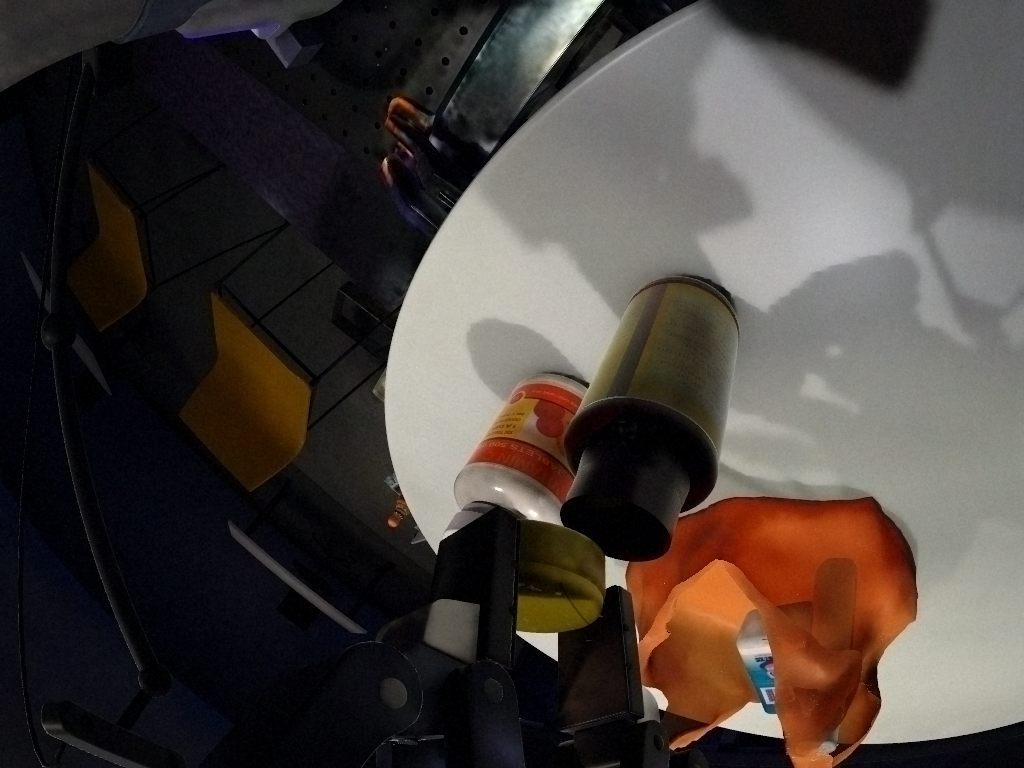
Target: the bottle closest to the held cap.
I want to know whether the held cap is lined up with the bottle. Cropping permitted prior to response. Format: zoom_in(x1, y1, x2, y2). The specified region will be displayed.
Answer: zoom_in(380, 380, 720, 720)
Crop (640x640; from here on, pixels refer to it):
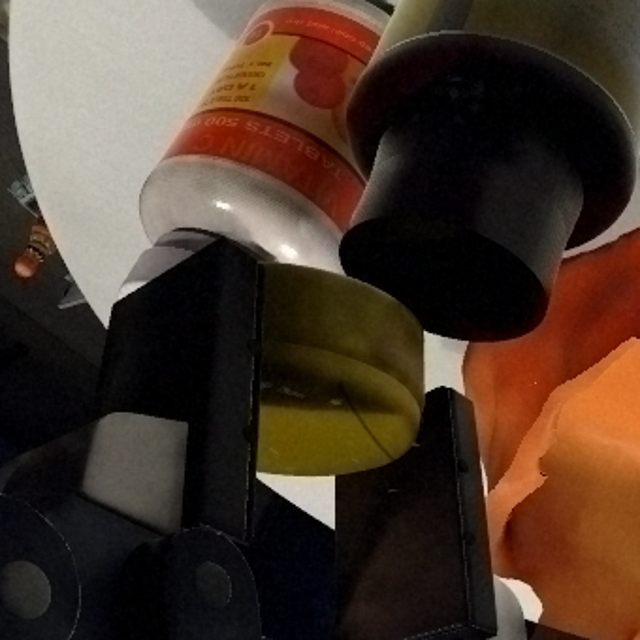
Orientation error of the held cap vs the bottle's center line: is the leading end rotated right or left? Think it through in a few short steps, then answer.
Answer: Leading end at (283, 335)
10 mm back along its center line: (273, 398)
If it were straight, that would be at (253, 393)
The difference has a component of 20.2 px right
At about 7.29 px/mm, that's 20.2 / 7.29 = 2.8 mm
Its tail end leans asin(2.8 / 10) = 16° that way, so its leading end points left
=> Left
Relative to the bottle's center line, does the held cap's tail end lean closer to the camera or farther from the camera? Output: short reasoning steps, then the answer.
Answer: If it were straight, the held cap would be seen about 67° from end-on
It's seen about 63° from end-on
Its tail end leans 67 - 63 = 4° closer to the camera, so its leading end points farther from the camera
=> Closer
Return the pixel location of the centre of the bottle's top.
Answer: (440, 284)
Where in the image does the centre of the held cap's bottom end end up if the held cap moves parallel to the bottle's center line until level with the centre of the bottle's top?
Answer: (328, 243)
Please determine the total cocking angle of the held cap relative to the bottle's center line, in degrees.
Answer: 16
